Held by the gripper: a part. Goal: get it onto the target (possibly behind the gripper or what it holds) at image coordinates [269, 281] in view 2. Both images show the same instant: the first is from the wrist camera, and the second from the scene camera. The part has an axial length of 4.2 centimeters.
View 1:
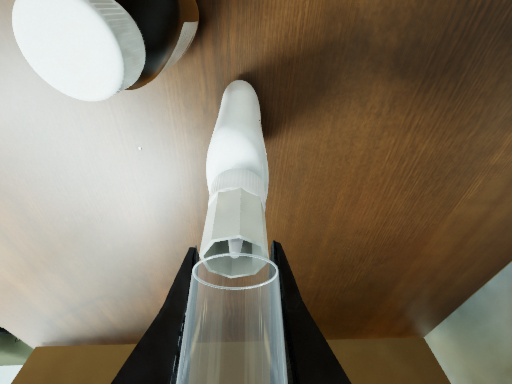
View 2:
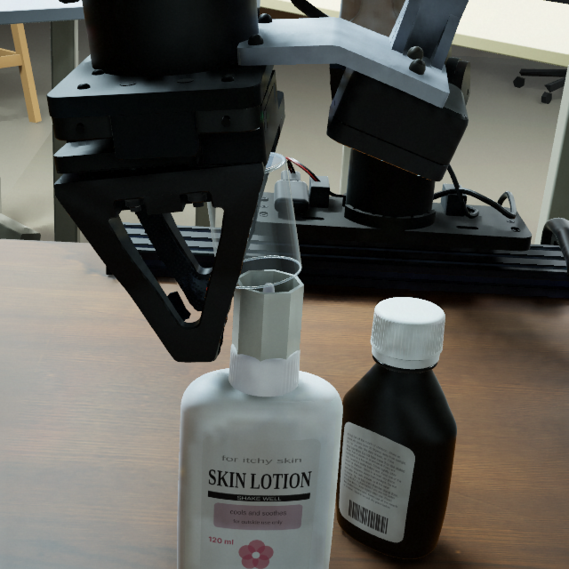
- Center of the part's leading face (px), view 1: (235, 272)
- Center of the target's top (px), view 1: (234, 258)
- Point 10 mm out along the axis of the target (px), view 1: (233, 283)
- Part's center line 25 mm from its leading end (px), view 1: (233, 355)
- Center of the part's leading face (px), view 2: (259, 272)
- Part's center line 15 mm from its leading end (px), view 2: (254, 234)
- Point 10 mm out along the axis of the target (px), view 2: (270, 256)
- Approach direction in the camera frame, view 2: [-0.06, 0.93, 0.37]
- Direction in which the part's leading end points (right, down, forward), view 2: [0.12, 0.92, 0.37]
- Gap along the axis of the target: 0.35 cm
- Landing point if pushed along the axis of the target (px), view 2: (259, 281)
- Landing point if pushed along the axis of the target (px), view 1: (236, 264)
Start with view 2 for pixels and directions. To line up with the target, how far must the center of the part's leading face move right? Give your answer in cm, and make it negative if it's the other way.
0.37
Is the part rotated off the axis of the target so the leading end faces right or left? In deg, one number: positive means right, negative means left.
10
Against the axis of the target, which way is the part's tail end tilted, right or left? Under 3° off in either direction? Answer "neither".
Left
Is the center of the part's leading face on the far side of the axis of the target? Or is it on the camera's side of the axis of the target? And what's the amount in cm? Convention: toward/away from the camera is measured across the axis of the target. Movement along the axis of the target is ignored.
Camera's side, 0.05 cm
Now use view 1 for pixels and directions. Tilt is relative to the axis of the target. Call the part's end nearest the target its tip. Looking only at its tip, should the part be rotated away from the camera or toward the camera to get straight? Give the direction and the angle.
Away from the camera, 10°
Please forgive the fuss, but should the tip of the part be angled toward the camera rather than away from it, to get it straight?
No
